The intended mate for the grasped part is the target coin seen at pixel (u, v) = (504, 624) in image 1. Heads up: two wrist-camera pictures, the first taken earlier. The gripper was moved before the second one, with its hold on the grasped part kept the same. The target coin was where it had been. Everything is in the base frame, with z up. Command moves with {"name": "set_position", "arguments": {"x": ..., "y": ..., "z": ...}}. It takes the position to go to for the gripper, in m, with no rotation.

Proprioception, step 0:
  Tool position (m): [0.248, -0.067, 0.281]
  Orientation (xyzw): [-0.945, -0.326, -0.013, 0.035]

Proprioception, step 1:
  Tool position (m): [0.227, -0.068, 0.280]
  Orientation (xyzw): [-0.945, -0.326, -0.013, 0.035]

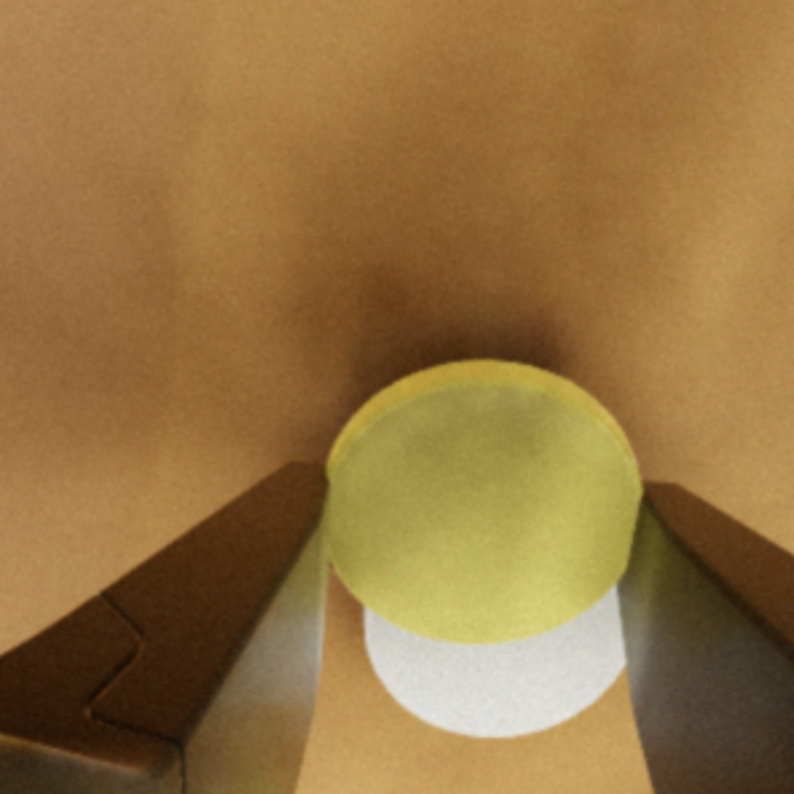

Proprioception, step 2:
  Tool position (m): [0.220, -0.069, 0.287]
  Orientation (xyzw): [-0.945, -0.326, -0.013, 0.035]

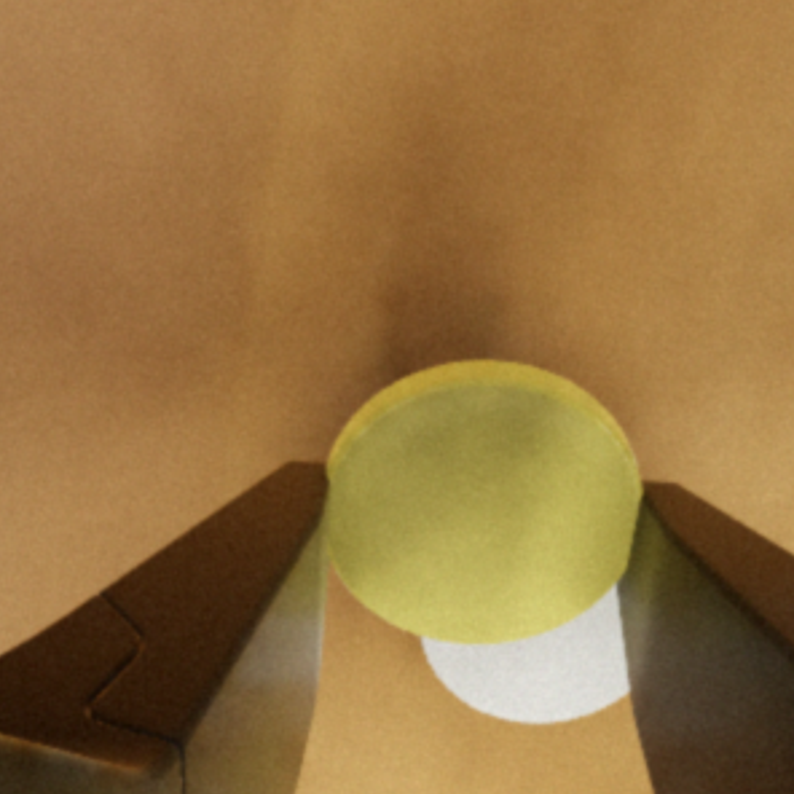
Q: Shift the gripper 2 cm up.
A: {"name": "set_position", "arguments": {"x": 0.220, "y": -0.069, "z": 0.307}}

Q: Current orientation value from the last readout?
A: [-0.945, -0.326, -0.013, 0.035]
